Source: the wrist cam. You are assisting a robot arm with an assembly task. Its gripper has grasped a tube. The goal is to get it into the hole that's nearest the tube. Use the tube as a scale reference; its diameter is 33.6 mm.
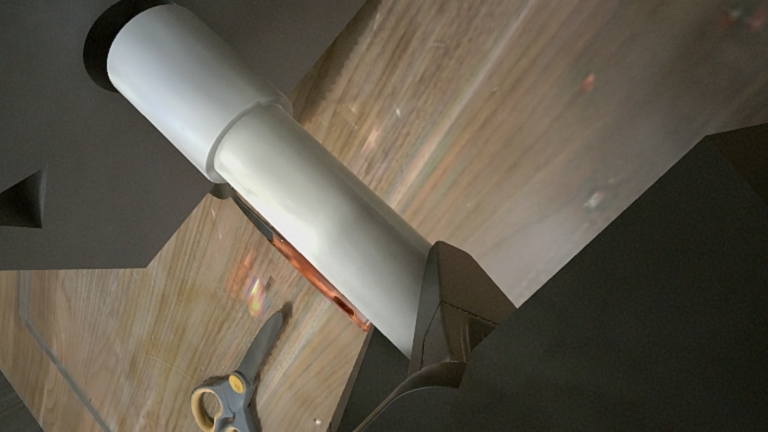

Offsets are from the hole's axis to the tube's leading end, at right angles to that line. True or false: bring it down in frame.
True

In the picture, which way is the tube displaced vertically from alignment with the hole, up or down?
Up

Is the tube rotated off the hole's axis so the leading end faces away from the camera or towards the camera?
Towards

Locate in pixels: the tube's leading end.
(157,52)

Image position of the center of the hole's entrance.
(139,46)

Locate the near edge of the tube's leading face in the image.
(126,22)

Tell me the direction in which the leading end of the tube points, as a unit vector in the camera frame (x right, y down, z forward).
[-0.72, -0.66, 0.18]

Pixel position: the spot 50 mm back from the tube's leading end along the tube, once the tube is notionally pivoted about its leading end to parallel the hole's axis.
(260,151)

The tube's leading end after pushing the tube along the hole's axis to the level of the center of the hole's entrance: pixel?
(145,41)

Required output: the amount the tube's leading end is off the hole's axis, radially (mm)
2.6 mm
